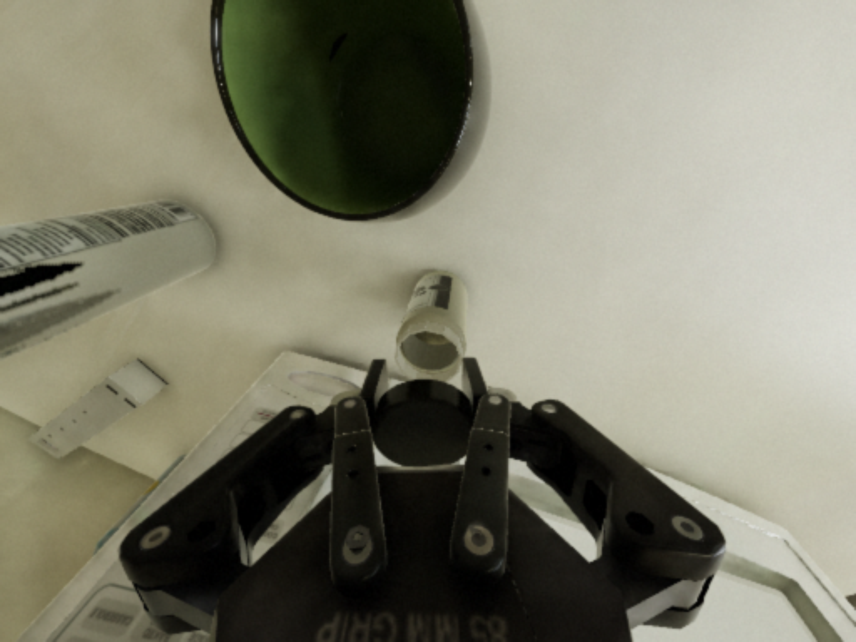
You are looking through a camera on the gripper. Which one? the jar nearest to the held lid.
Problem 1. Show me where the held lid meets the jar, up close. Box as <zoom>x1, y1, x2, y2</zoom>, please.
<zoom>340, 300, 530, 490</zoom>
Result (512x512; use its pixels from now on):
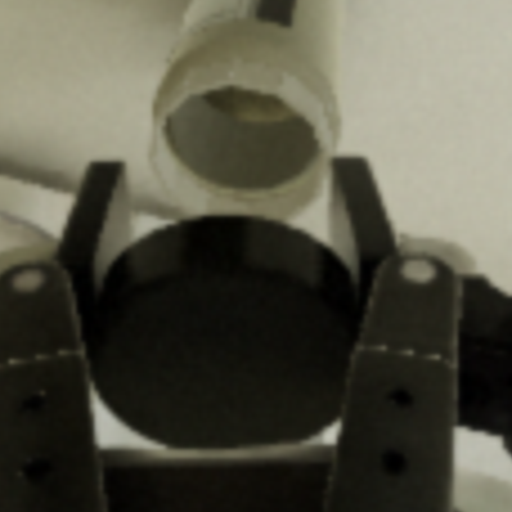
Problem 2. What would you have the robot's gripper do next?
Tilt the held lid's rear end 7° left, pivoting on its leading end. Shift the held lid 3.5 mm left and 2.1 mm towards the camera. Then slide it straight on.
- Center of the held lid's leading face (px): [228, 314]
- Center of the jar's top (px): [238, 159]
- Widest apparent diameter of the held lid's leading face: 264 px
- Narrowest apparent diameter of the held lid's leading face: 186 px
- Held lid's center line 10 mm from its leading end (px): [228, 362]
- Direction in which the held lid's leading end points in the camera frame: [0.00, -0.51, 0.86]
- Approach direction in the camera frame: [0.12, -0.48, 0.87]
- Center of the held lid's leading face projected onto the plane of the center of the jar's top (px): [253, 171]
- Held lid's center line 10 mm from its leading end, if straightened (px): [220, 360]
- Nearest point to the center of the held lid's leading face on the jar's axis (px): [209, 300]
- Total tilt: 7°
